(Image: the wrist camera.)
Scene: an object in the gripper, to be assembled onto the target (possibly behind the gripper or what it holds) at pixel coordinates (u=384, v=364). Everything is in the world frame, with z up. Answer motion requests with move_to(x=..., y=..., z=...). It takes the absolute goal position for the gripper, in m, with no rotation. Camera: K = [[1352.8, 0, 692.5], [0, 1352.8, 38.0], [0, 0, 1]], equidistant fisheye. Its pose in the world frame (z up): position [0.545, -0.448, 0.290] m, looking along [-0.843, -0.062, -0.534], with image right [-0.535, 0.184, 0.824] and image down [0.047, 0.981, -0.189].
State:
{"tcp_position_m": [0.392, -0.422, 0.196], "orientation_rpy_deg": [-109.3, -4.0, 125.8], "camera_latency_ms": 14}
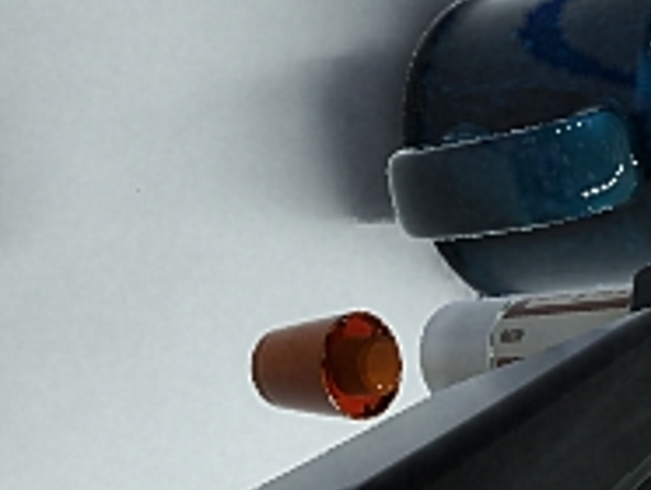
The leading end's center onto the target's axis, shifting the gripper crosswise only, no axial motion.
move_to(x=0.392, y=-0.421, z=0.196)
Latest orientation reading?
[-109.3, -4.0, 125.8]
